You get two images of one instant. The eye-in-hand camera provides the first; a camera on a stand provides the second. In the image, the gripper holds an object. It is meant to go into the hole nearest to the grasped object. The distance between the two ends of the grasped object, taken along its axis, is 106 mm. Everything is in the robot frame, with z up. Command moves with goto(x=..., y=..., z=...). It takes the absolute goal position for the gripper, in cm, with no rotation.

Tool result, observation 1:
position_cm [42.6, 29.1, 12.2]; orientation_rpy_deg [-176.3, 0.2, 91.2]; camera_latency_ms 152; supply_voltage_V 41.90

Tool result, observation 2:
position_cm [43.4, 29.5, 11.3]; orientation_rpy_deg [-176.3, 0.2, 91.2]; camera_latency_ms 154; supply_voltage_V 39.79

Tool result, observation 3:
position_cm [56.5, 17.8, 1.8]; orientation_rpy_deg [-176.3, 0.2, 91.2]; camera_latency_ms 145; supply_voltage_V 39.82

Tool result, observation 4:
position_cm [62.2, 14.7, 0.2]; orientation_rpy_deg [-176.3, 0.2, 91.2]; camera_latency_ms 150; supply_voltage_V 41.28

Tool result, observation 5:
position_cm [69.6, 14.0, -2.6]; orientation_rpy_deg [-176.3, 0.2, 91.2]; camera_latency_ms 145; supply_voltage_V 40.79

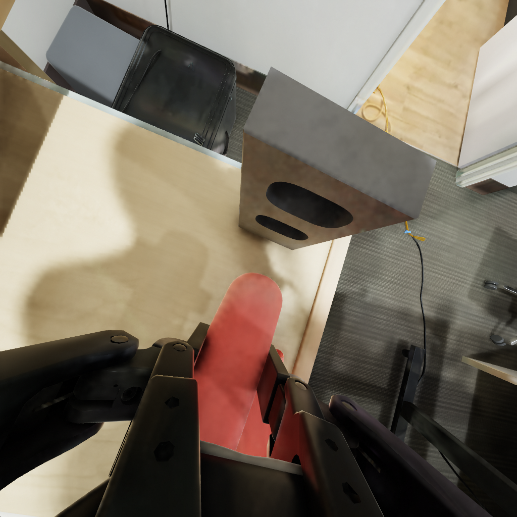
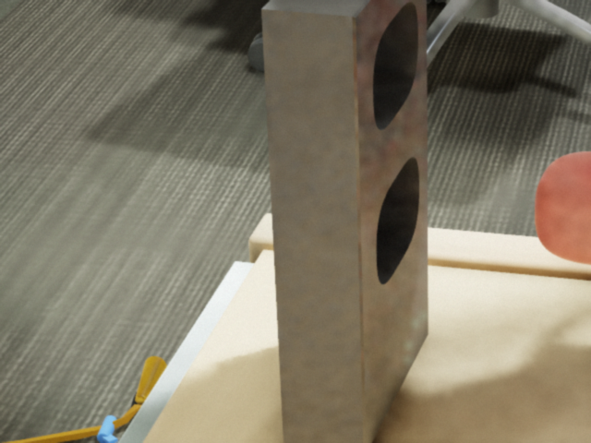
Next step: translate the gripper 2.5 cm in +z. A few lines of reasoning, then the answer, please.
Now at [69.6, 14.0, -2.6]
Move by [0.0, 0.0, 2.5]
x: 69.6 + 0.0 = 69.6
y: 14.0 + 0.0 = 14.0
z: -2.6 + 2.5 = -0.1
So: goto(x=69.6, y=14.0, z=-0.1)
